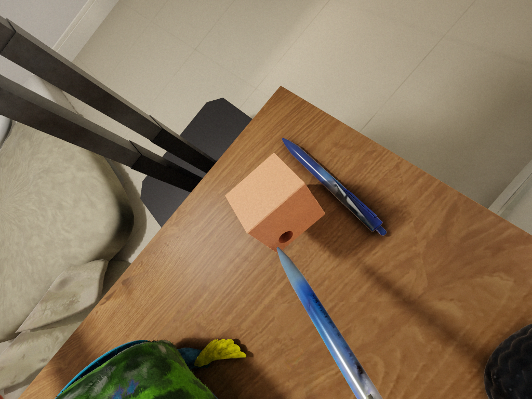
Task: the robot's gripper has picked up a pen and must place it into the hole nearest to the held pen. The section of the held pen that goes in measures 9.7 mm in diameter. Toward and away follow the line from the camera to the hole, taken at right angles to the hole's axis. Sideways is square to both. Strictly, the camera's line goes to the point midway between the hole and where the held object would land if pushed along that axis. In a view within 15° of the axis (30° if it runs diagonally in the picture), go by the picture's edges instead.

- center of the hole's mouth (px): (285, 237)
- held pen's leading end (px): (277, 247)
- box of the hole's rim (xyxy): [278, 231, 293, 243]
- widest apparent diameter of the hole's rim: 17 px
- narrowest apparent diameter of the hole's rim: 9 px
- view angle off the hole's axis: 59.1°
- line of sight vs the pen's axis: 53.2°
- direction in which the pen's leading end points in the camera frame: [-0.39, -0.55, 0.74]
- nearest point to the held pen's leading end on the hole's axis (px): (287, 239)
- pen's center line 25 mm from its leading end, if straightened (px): (296, 275)
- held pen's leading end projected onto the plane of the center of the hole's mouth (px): (275, 245)
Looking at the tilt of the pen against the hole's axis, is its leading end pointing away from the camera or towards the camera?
away
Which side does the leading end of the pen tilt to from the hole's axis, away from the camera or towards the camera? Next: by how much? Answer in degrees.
6.9° away
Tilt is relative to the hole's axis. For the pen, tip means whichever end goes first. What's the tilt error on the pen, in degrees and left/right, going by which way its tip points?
1.7° right
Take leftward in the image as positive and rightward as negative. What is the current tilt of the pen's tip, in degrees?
-1.7°
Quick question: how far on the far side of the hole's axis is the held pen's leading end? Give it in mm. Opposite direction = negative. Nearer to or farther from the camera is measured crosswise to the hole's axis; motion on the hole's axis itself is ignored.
1
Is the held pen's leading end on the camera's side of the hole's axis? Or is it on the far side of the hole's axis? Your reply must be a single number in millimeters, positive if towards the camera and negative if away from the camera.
-1
